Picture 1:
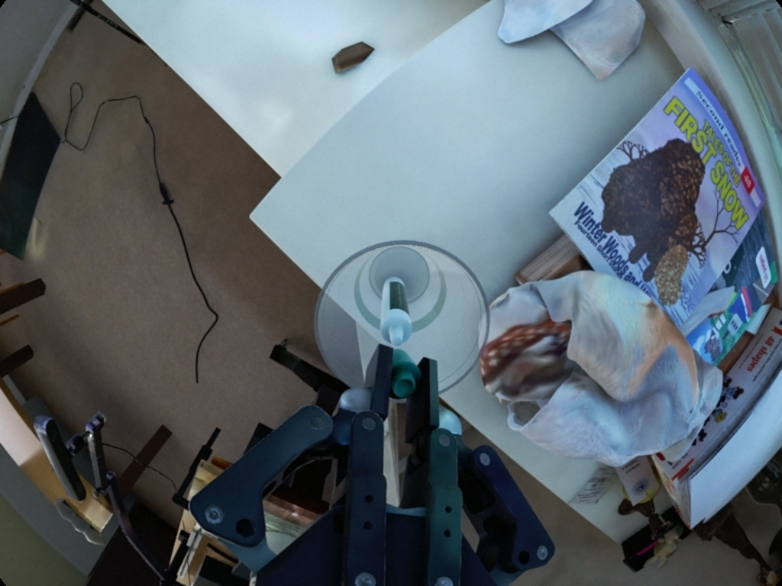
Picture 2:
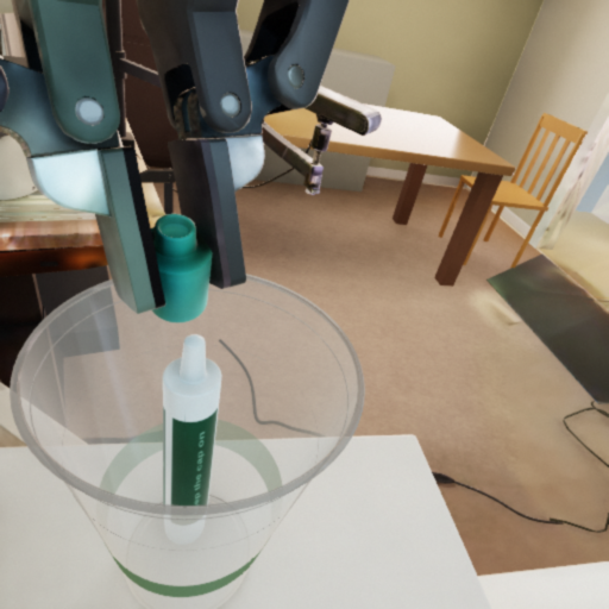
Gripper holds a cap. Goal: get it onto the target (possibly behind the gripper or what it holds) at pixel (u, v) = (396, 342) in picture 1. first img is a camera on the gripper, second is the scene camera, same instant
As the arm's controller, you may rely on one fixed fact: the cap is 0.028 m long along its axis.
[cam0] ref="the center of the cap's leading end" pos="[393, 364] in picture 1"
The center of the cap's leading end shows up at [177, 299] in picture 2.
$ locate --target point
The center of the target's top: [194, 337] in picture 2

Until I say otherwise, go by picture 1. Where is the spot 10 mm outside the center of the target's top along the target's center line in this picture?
[396, 351]
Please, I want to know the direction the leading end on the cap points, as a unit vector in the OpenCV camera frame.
[-0.17, -0.16, 0.97]
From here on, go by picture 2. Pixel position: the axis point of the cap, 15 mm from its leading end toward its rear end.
[176, 262]
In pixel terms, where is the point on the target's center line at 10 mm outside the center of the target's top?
[196, 310]
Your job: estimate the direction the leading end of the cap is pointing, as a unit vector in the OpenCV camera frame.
[-0.19, 0.65, 0.73]
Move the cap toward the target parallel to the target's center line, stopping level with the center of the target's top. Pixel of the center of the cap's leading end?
[177, 320]
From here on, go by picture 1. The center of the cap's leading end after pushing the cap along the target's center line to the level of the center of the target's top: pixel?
[393, 357]
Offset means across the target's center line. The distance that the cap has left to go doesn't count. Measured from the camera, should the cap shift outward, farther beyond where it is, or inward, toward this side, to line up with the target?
Inward
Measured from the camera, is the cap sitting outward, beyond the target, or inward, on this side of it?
Outward
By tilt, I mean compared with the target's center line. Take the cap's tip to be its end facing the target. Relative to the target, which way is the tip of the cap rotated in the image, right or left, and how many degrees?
Left, 10 degrees
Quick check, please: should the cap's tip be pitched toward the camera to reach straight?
Yes
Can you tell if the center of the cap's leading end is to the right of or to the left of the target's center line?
left
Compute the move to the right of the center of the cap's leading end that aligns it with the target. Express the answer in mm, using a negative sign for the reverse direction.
2
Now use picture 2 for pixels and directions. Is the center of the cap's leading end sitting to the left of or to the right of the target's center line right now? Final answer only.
left
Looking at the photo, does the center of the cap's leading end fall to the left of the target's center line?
yes
